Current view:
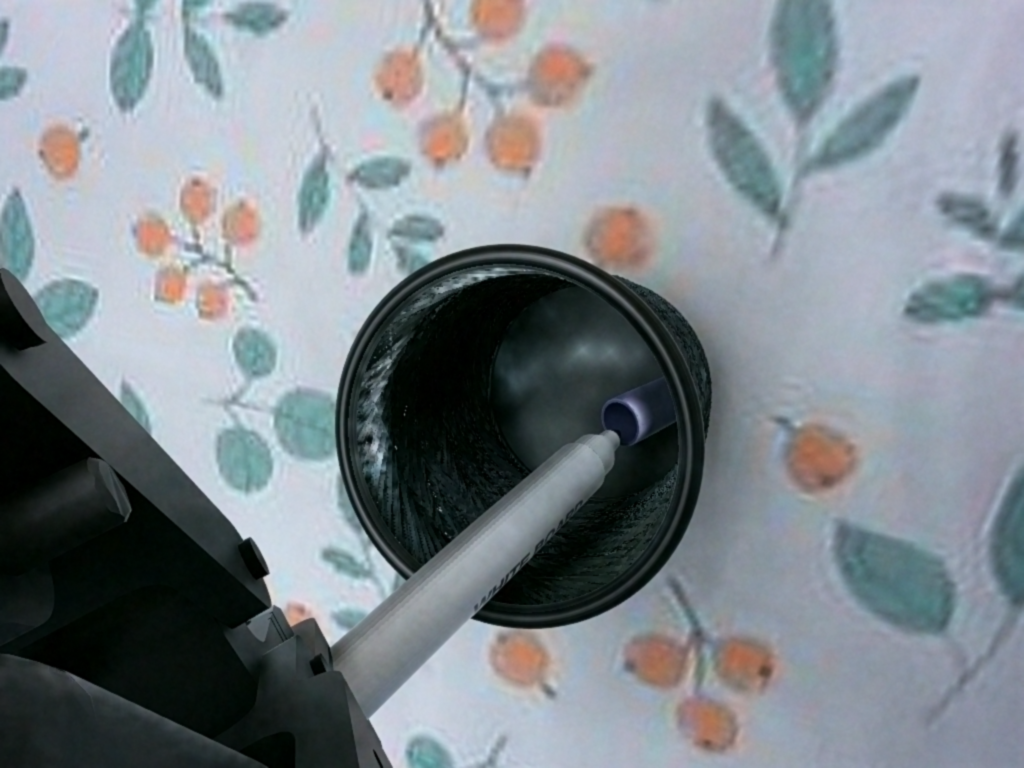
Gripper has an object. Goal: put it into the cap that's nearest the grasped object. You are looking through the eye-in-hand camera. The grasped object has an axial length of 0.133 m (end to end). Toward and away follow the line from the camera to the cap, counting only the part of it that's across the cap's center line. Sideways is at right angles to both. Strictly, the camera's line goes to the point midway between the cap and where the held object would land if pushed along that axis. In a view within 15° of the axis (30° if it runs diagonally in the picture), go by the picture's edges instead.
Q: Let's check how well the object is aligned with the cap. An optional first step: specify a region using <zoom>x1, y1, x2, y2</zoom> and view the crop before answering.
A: <zoom>520, 350, 670, 500</zoom>
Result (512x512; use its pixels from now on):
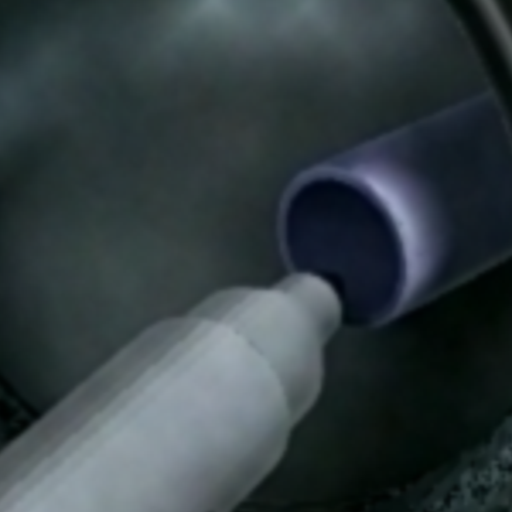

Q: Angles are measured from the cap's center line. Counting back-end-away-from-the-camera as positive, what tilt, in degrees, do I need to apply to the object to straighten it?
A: 12.8 degrees

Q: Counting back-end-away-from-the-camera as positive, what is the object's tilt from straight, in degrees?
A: -12.8 degrees

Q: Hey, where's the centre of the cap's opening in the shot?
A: [341, 248]

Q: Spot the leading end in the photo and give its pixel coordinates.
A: [335, 280]

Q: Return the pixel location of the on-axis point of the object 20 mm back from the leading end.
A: [238, 371]

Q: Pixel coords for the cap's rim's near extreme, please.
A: [389, 224]

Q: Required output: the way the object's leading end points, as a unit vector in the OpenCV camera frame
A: [0.53, -0.33, 0.78]

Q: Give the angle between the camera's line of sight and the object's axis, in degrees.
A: 34.3

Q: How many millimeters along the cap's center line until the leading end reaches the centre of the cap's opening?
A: 3 mm

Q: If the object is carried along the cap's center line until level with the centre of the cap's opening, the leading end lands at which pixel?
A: [357, 270]
